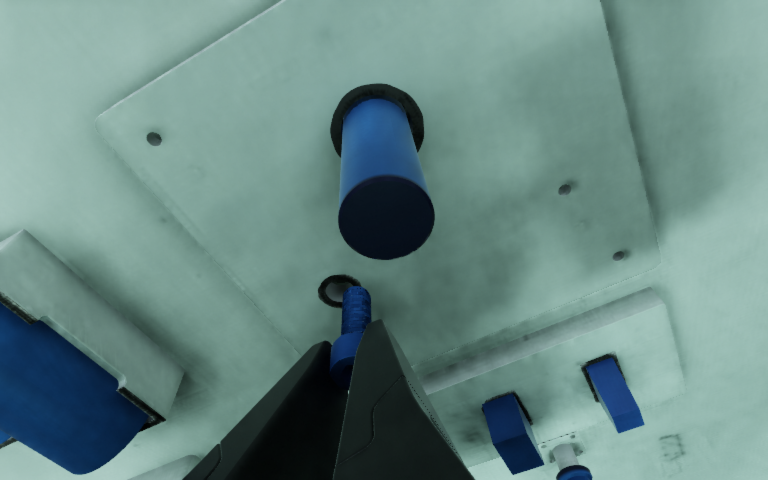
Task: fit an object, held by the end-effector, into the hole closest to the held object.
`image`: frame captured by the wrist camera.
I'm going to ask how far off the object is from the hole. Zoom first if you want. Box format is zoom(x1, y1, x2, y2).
zoom(290, 220, 430, 360)
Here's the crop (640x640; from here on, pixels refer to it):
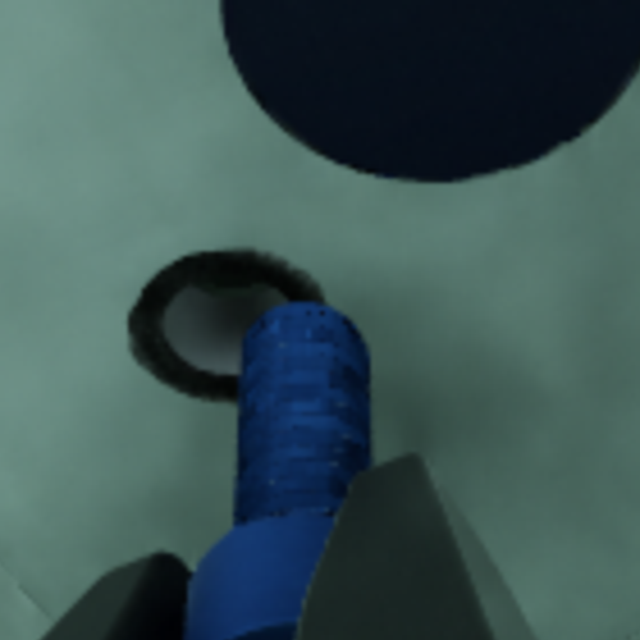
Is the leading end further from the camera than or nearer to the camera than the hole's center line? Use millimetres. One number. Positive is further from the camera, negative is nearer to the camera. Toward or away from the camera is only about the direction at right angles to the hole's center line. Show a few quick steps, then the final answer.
Leading end at [305, 351], hole at [230, 329]
Gap along the axis ≈ 4.6 mm
Pushed straight in, it lands at [305, 305]
Its miss has a component of 24.6 px nearer to the camera
Scale that way ≈ 12.32 px/mm
Offset = 24.6 / 12.32 = 2.0 mm
=> -2.0
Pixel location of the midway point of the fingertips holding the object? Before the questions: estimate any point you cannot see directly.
[318, 542]
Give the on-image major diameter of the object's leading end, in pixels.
129 px
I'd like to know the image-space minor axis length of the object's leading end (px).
98 px
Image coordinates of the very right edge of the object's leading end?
[370, 352]
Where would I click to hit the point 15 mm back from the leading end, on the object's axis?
[304, 526]
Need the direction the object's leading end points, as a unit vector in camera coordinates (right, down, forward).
[-0.04, -0.55, 0.83]
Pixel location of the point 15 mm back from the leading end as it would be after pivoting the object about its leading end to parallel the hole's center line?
[307, 525]
